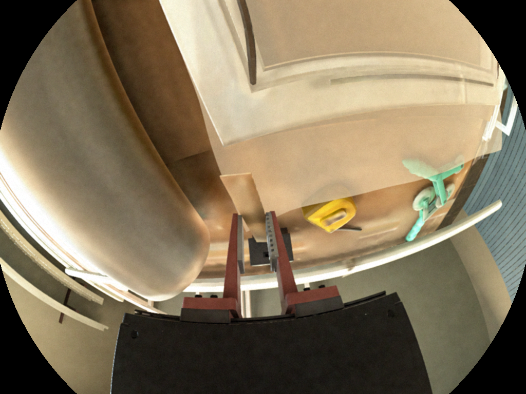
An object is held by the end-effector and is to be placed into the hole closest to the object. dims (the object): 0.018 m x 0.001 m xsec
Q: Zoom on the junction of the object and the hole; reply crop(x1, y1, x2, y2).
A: crop(220, 180, 320, 280)
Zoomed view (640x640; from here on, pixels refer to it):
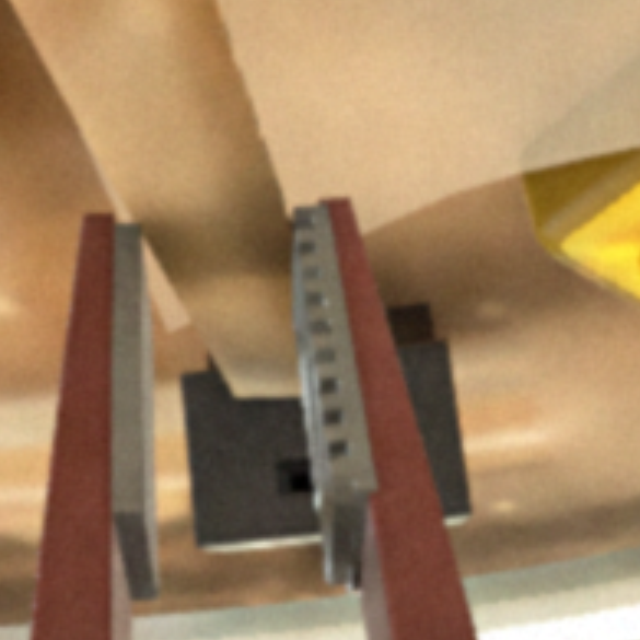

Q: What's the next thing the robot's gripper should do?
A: Swing the object's tail end 4° right and 12° down in the image, pivoting on its leading end. Twist it 7° counterclockwise, as seen from its tail end. Move the object 6.4 mm right and 10.2 mm down in the image. Then slide it straight in.

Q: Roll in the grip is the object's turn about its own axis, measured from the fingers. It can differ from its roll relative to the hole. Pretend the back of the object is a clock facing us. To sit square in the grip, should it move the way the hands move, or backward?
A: It should move backward, 7°.

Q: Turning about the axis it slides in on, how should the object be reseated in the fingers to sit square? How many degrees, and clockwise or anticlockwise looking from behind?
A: 7 degrees anticlockwise

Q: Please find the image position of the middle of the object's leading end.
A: (292, 392)

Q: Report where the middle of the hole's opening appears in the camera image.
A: (340, 470)

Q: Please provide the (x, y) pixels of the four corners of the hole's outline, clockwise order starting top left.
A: (274, 461), (402, 445), (407, 479), (278, 495)

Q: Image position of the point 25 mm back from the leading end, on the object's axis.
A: (263, 332)

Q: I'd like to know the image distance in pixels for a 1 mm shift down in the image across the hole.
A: 5.5

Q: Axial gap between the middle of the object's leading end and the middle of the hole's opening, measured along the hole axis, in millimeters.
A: Unclear from nearly end-on: about 16 to 39 mm. A look from the side would settle it.

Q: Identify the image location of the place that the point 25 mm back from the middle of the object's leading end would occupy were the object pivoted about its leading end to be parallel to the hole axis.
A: (277, 366)

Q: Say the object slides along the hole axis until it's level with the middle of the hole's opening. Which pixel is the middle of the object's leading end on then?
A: (305, 416)
